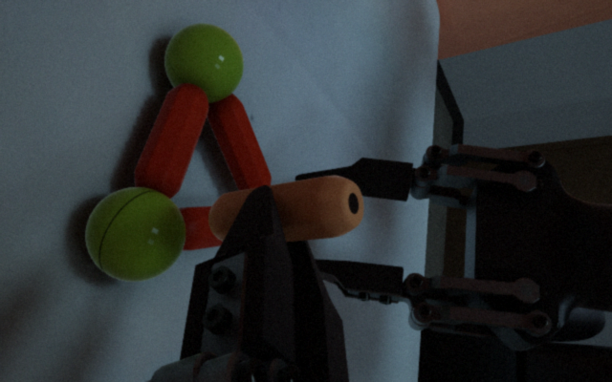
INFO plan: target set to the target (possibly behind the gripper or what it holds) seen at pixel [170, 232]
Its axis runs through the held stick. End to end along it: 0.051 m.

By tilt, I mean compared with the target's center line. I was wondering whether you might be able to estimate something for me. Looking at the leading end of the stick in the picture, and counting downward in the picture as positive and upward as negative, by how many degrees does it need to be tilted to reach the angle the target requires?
-3°

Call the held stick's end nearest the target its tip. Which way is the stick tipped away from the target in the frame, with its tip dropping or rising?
dropping

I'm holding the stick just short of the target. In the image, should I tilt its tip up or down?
Up

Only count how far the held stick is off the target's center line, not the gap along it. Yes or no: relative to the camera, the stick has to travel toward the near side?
Yes

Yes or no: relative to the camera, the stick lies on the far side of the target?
Yes

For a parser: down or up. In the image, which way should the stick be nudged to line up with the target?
down

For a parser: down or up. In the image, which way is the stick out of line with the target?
up

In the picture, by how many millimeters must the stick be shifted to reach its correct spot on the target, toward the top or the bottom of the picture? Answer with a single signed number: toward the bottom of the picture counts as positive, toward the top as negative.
+3 mm
